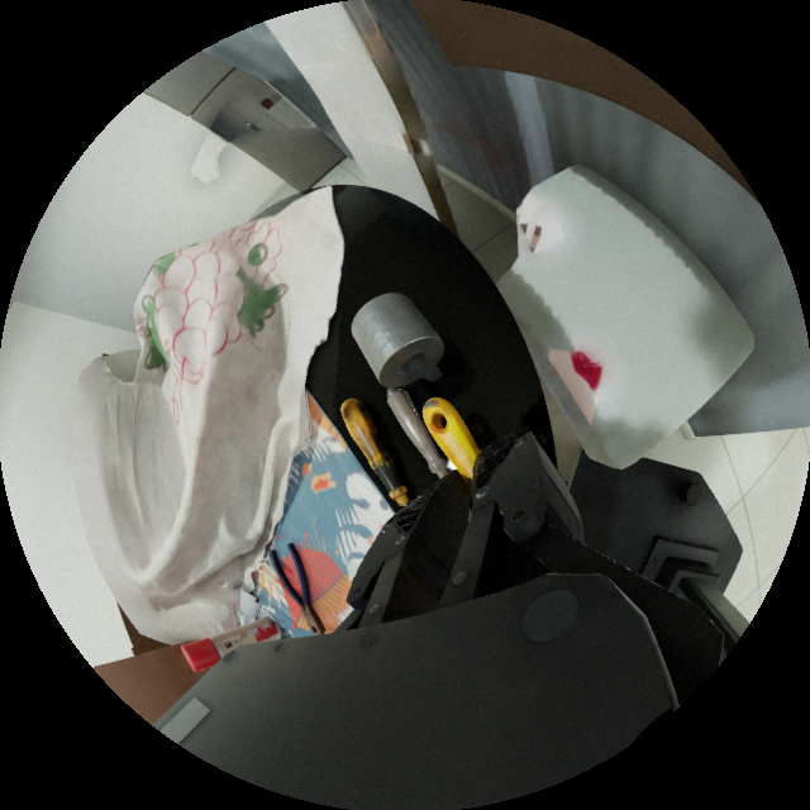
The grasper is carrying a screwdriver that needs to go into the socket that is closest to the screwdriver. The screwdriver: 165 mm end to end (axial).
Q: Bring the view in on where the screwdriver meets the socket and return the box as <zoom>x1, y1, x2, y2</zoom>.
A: <zoom>350, 340, 510, 500</zoom>
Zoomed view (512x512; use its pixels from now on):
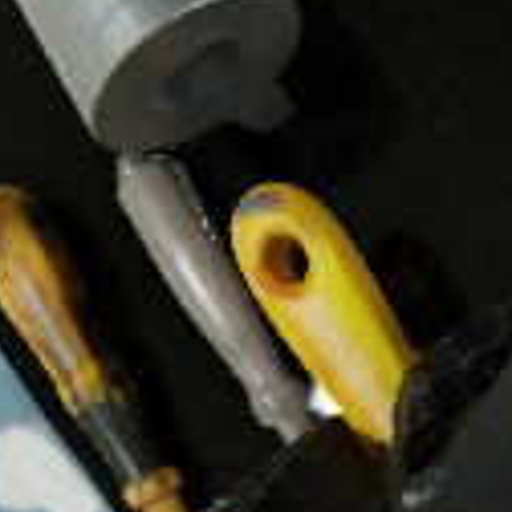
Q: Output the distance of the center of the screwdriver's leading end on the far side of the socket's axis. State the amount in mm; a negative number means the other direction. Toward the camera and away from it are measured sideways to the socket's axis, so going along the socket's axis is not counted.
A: 0
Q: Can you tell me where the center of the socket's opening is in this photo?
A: (199, 77)
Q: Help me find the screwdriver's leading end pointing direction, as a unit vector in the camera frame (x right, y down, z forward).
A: [-0.47, -0.78, 0.41]
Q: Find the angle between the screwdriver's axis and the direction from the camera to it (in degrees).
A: 68°
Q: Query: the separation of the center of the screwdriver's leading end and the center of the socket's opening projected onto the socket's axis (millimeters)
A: 26 mm
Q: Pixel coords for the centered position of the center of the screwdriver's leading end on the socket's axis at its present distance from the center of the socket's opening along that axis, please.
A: (267, 180)
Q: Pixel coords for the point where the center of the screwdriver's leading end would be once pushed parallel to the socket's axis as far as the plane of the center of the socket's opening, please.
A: (186, 86)
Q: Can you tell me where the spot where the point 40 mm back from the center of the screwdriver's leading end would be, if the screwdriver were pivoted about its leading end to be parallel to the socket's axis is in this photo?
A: (369, 376)
